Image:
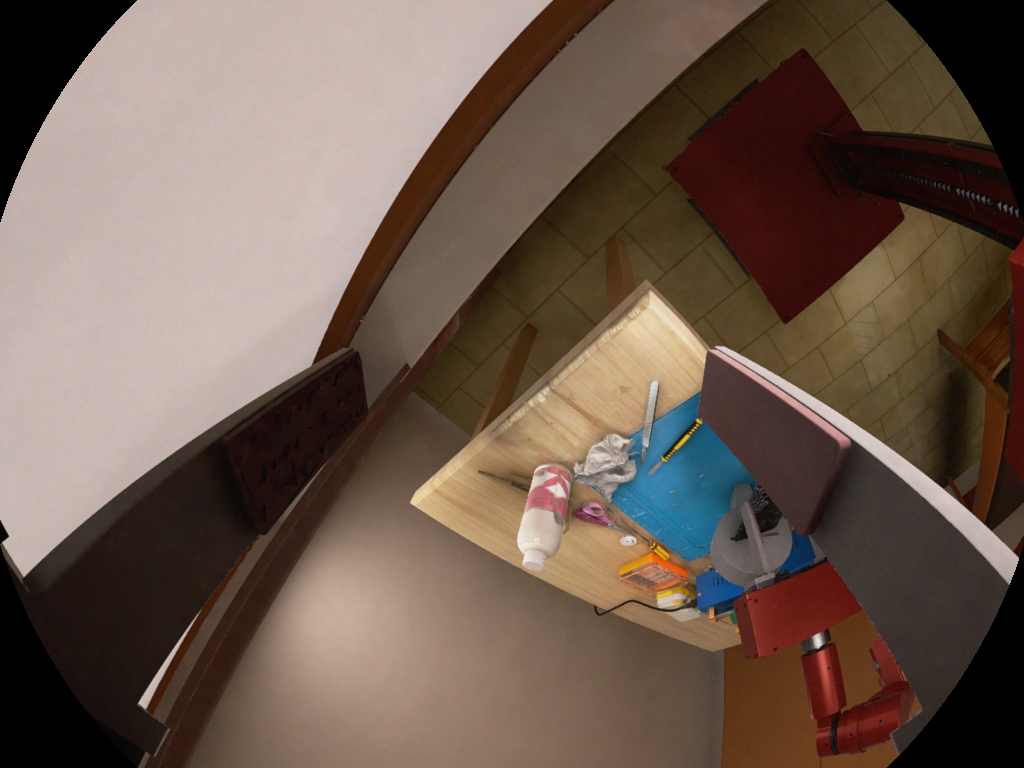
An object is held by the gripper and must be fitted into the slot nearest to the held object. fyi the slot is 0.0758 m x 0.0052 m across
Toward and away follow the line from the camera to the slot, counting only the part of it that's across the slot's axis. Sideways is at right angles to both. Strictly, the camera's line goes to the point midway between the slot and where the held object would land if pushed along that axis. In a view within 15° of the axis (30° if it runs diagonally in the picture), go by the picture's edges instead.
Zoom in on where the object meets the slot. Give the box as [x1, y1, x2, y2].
[710, 480, 810, 580]
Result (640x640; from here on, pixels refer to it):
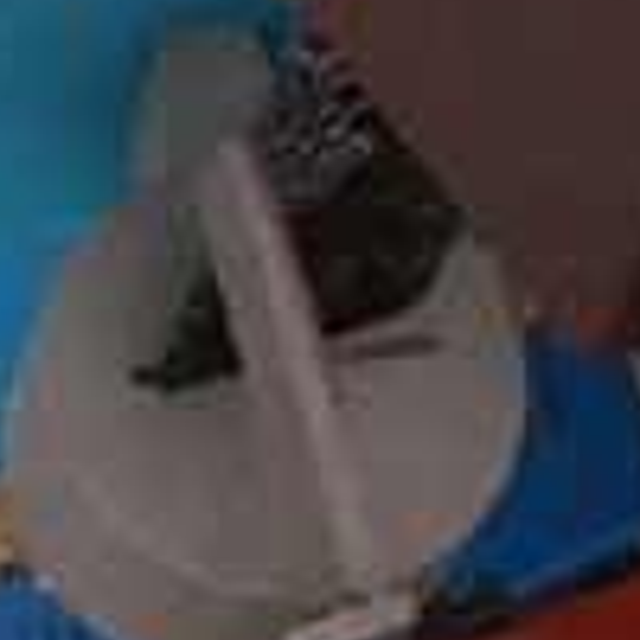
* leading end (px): (287, 351)
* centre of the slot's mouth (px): (288, 361)
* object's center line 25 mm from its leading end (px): (317, 287)
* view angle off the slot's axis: 37 degrees
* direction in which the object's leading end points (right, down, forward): [0.21, 0.82, 0.54]
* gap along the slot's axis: 1 mm
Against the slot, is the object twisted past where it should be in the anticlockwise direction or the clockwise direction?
anticlockwise
